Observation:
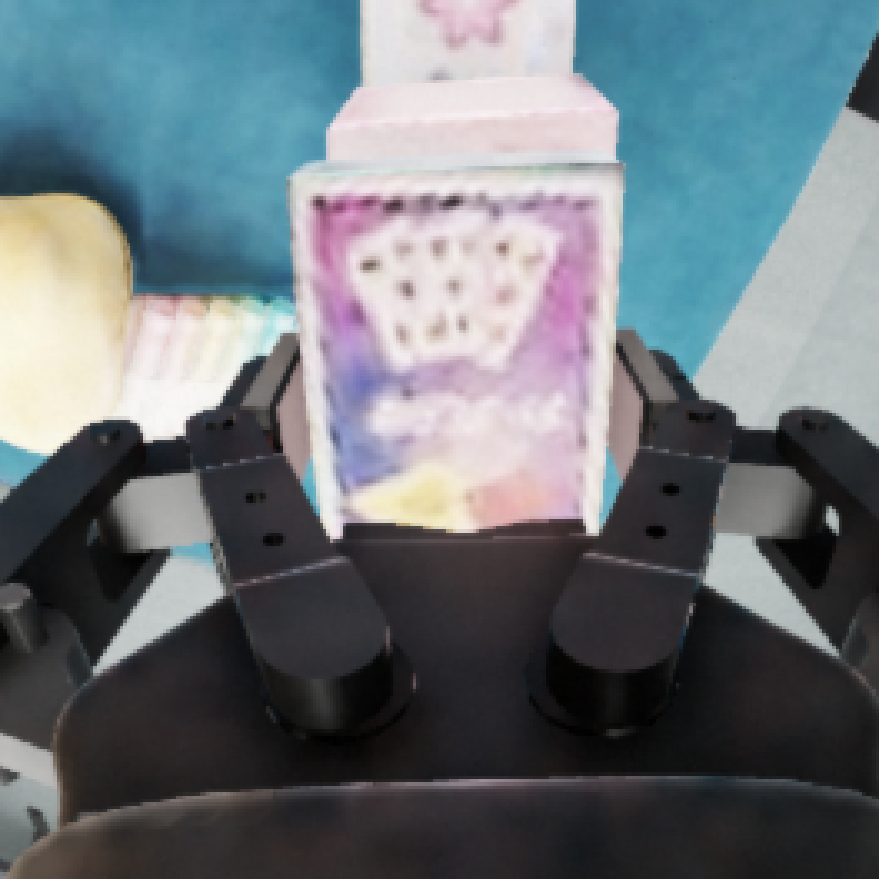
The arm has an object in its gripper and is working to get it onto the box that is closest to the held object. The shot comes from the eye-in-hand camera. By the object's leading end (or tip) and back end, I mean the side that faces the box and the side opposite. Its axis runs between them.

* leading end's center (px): (456, 364)
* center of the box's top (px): (465, 314)
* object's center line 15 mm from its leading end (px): (457, 395)
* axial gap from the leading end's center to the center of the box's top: 17.6 mm
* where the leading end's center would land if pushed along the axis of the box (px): (456, 325)
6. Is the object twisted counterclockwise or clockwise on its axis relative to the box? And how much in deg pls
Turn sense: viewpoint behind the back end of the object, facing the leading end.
0°
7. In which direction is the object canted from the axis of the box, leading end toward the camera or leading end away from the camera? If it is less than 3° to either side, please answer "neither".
away
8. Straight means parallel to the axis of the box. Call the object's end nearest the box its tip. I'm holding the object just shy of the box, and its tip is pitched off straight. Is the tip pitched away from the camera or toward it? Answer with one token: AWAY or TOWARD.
AWAY
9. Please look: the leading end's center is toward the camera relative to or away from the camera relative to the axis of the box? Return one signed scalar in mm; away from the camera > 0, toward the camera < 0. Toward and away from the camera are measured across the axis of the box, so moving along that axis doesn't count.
3.0
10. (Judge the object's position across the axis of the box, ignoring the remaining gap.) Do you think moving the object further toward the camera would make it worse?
No
